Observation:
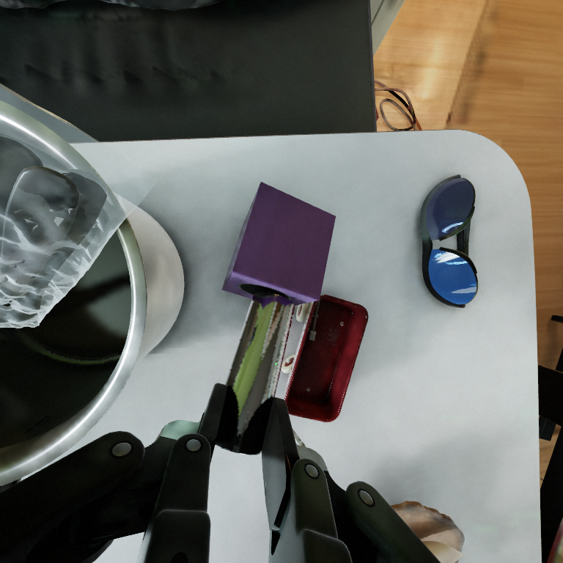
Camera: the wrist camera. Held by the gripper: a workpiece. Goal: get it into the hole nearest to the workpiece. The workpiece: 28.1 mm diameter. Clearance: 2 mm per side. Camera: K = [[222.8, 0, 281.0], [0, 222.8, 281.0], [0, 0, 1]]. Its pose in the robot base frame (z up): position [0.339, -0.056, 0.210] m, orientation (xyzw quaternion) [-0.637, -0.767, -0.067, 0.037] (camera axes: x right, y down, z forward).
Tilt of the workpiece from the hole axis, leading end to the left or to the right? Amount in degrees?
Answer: right, 1.3°
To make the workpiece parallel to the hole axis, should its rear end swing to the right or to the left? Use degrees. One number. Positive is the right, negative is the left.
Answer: 1.3
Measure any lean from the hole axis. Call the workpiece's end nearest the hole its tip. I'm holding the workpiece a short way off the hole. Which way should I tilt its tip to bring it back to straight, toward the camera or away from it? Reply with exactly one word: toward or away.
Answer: toward
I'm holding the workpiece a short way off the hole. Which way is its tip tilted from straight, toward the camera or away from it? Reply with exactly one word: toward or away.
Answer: away
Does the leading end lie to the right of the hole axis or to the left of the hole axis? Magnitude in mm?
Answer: right, 7.4 mm
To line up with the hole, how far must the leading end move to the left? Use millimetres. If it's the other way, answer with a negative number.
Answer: 7.4
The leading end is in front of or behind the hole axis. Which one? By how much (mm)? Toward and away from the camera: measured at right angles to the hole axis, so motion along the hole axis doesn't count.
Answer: Can't tell exactly from this view: probably between 7.0 mm in front and 6.0 mm behind. A closer look or another angle would help.
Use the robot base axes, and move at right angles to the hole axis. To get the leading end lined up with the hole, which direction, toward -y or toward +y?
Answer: -y
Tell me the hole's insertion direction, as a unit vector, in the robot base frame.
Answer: [-0.95, 0.10, -0.29]
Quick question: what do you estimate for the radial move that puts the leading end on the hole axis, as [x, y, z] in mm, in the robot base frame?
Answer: [-1.3, -7.5, 1.6]
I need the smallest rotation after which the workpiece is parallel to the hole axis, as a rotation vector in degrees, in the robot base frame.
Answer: [0, 9, 2]
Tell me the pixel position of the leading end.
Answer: (274, 301)
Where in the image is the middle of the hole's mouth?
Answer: (264, 293)
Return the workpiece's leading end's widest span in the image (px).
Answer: 43 px
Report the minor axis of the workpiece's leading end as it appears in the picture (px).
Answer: 15 px
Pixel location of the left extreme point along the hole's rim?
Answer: (240, 286)
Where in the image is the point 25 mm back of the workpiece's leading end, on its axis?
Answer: (263, 339)
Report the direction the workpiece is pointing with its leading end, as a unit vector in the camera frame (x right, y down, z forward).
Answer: [0.24, -0.87, 0.43]
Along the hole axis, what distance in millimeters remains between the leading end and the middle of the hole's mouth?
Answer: 3.5 mm
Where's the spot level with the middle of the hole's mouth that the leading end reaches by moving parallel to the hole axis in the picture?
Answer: (275, 296)
